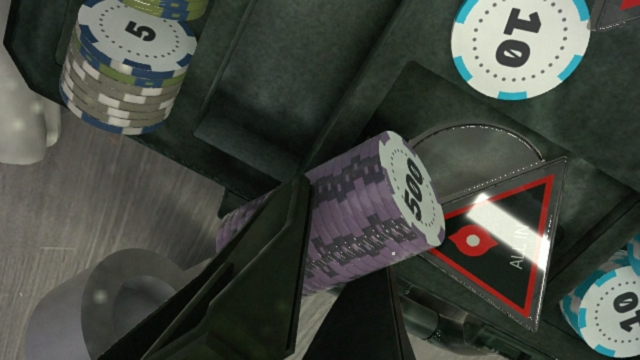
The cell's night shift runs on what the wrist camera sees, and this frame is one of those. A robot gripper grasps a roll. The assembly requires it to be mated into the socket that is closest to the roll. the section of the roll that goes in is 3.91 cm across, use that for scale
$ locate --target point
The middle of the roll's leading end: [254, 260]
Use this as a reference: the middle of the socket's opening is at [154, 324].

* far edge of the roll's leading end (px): [281, 247]
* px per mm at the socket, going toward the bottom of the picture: 2.4
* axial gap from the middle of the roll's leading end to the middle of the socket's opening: 65 mm
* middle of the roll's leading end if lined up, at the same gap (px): [271, 267]
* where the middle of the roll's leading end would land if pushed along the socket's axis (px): [136, 319]
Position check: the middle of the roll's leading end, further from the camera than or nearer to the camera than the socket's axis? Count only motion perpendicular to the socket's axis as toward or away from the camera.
nearer
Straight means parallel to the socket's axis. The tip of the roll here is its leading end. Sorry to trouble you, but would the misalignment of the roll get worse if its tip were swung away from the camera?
Yes
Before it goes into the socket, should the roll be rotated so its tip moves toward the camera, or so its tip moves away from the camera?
It should be rotated so its tip moves toward the camera.
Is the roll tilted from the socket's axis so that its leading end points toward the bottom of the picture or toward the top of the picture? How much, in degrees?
up, 1 degree
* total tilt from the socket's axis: 3 degrees
